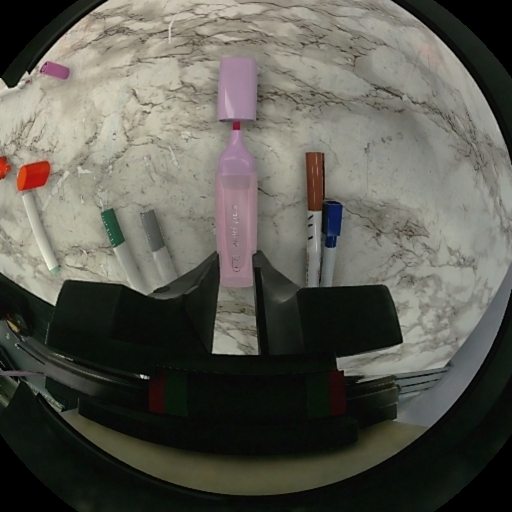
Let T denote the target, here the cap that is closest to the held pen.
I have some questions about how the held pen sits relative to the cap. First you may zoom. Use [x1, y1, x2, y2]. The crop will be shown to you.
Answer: [190, 80, 290, 180]
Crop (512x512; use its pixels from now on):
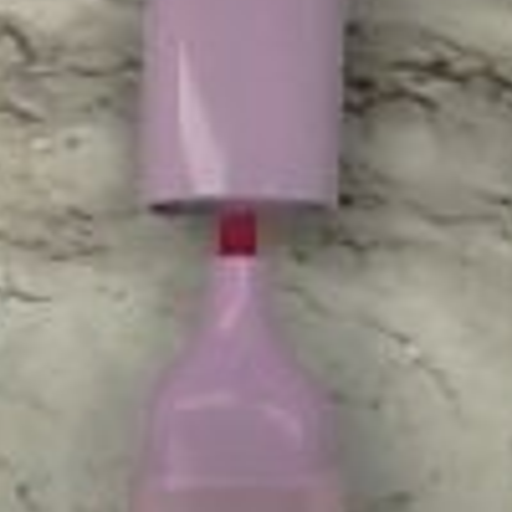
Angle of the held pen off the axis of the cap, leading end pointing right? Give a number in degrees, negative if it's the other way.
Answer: -0.5
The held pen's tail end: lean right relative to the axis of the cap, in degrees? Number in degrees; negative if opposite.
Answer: 0.5
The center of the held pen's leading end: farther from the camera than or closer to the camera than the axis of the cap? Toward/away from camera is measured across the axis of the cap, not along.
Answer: closer
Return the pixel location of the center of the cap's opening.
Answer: (238, 207)
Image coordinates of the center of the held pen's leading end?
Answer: (238, 210)
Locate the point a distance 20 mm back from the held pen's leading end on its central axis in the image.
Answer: (236, 381)
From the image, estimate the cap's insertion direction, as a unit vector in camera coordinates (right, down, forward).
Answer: [0.03, -0.89, -0.46]
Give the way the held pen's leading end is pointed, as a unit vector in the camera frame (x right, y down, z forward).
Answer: [0.02, -0.88, -0.47]
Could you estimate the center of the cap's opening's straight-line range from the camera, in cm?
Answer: 14.4 cm
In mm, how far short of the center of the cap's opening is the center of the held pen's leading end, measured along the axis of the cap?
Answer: 3 mm
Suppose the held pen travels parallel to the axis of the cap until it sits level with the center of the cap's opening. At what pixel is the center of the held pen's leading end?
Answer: (239, 189)
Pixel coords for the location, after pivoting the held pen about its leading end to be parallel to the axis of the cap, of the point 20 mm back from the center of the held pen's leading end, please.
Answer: (235, 381)
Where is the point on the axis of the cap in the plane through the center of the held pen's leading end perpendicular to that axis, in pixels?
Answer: (238, 226)
